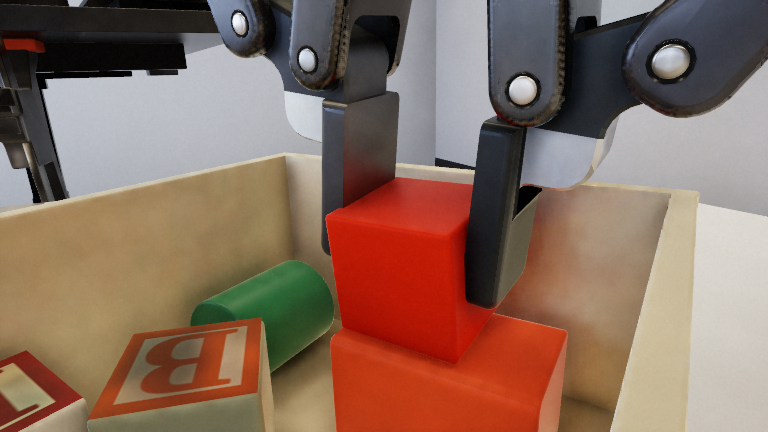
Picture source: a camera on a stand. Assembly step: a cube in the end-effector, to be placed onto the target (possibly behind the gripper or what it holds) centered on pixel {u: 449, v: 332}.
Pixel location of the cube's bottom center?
(425, 312)

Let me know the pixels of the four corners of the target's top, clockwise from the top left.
(328, 336), (390, 286), (569, 327), (540, 404)

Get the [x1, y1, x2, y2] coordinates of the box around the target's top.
[328, 286, 569, 404]

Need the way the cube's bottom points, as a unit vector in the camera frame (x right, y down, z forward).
[0.10, 0.92, 0.37]

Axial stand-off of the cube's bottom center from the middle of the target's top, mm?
1.8 mm

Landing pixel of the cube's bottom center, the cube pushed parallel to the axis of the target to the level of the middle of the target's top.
(425, 319)

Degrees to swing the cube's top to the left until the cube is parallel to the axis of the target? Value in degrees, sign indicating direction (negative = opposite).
-3

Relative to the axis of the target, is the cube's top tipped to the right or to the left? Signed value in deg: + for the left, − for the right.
3

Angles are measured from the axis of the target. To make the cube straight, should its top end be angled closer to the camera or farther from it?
It should be angled farther from the camera.

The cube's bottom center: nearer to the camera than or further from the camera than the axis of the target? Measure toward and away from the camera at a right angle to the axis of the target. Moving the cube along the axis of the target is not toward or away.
Further

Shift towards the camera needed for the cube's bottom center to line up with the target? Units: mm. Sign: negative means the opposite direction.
5.7

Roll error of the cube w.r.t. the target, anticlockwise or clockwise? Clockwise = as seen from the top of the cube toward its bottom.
Clockwise

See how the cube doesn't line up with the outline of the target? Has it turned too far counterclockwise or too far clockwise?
clockwise
